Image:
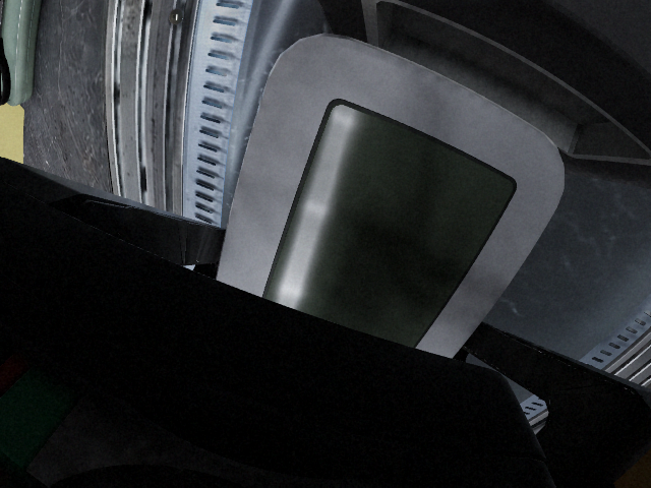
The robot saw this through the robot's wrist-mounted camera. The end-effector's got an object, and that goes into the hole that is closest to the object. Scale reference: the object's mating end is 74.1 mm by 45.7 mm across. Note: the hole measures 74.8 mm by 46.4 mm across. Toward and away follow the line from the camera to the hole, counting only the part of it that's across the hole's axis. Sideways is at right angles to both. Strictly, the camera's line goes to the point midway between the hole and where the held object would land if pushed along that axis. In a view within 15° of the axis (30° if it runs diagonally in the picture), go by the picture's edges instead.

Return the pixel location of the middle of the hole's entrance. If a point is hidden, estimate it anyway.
[506, 91]
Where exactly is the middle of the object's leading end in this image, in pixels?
[436, 82]
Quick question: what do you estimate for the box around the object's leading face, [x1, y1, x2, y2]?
[320, 25, 565, 146]
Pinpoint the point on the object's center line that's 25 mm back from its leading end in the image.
[400, 163]
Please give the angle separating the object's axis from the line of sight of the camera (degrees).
84
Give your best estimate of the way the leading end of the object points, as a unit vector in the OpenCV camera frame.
[0.34, -0.82, -0.46]
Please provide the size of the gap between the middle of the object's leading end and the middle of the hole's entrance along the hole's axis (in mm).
6.1
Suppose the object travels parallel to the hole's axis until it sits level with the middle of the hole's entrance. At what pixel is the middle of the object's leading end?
[444, 63]
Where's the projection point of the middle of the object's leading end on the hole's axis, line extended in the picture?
[499, 111]
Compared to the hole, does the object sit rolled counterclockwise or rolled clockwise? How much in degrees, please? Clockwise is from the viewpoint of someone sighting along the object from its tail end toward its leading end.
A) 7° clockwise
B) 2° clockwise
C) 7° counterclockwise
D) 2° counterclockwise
A
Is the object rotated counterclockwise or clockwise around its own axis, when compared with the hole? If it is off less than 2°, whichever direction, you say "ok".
clockwise
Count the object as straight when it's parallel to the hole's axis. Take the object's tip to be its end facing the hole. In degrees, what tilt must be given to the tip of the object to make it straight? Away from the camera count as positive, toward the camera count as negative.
+10°
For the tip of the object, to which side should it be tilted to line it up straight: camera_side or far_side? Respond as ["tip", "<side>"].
["tip", "far_side"]
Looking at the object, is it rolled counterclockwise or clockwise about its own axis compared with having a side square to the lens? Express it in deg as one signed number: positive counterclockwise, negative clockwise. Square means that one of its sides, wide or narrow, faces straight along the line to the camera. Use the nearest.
-11
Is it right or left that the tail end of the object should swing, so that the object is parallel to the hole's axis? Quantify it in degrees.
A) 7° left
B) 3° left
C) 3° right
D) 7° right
C
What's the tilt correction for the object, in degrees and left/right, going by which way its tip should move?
3° left
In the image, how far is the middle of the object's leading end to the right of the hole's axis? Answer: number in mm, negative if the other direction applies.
-18.4
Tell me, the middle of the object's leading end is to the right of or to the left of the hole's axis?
left
